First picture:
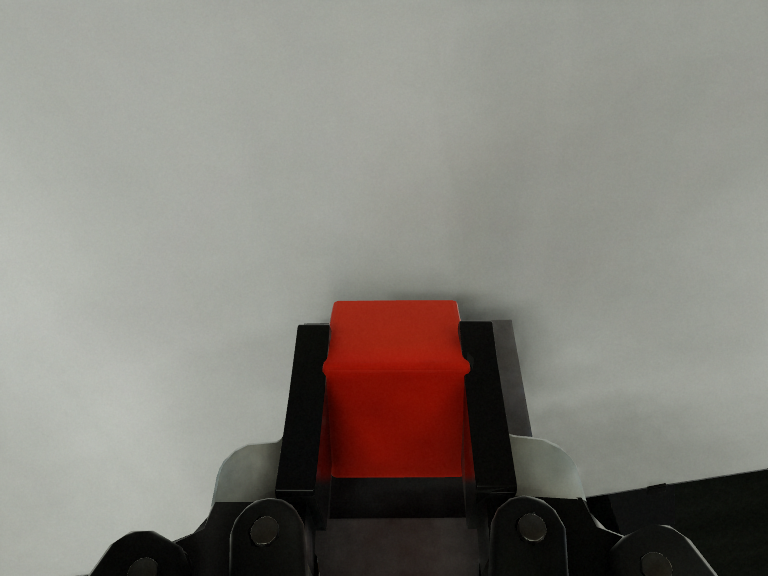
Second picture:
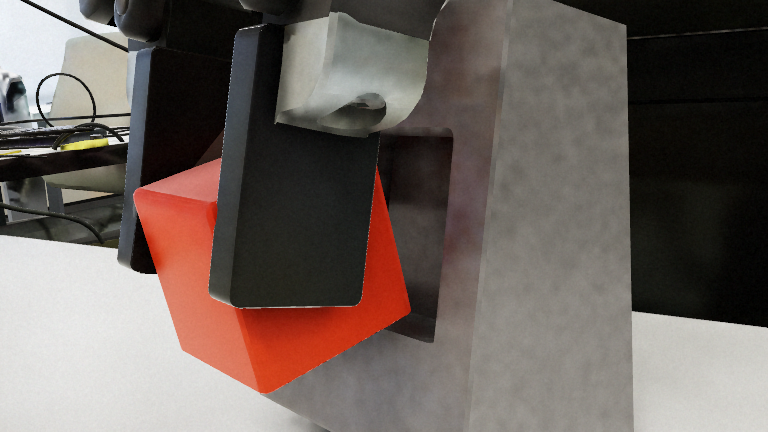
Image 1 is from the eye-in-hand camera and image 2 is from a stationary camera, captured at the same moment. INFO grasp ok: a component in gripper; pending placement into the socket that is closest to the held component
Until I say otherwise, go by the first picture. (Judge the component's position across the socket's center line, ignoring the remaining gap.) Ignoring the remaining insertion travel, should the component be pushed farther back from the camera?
Yes.

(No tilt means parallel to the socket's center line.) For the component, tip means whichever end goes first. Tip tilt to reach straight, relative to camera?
23° away from the camera.
